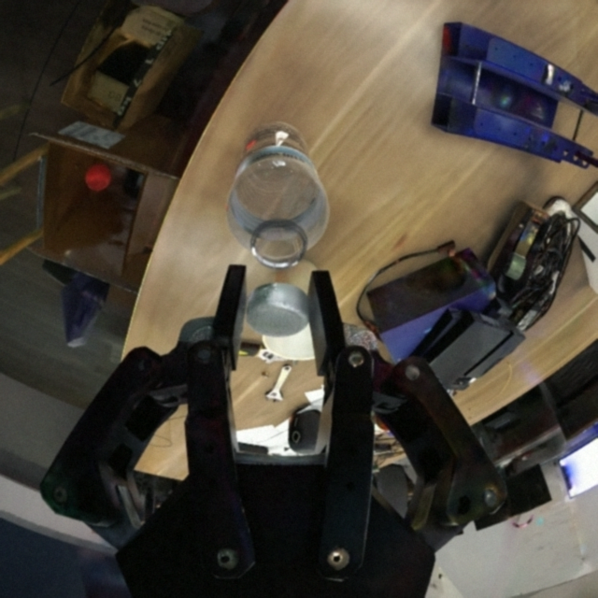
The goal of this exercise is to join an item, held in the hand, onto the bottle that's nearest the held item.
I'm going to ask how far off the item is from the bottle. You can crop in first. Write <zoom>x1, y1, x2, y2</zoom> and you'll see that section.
<zoom>230, 200, 390, 360</zoom>
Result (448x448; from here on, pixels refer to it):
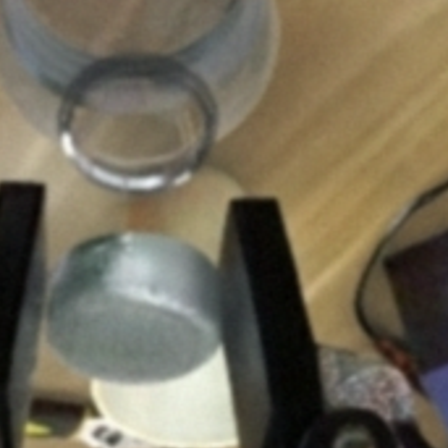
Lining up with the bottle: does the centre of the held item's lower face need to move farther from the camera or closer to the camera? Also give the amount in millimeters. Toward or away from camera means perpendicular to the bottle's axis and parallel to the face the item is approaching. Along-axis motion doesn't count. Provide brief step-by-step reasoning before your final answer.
Leading end at (135, 284), bottle at (135, 154)
Gap along the axis ≈ 27.7 mm
Pushed straight on, it lands at (132, 173)
Its miss has a component of 19.0 px farther from the camera
Scale that way ≈ 4.6 px/mm
Offset = 19.0 / 4.6 = 4.1 mm
So: 4.1 mm closer
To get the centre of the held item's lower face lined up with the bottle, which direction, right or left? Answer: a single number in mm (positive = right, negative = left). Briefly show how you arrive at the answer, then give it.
Leading end at (135, 284), bottle at (135, 154)
Gap along the axis ≈ 27.7 mm
Pushed straight on, it lands at (132, 173)
Its miss has a component of 2.8 px left
Scale that way ≈ 5.75 px/mm
Offset = 2.8 / 5.75 = 0.5 mm
So: 0.5
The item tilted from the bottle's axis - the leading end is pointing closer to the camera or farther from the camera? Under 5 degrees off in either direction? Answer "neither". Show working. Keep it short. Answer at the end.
If it were straight, the item would be seen about 45° from end-on
It's seen about 56° from end-on
Its back end leans 56 - 45 = 11° farther from the camera, so its leading end points closer to the camera
So: closer
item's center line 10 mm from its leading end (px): (135, 342)
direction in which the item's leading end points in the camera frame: [-0.04, -0.83, 0.56]
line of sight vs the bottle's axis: 36 degrees
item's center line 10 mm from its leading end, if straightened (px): (136, 334)
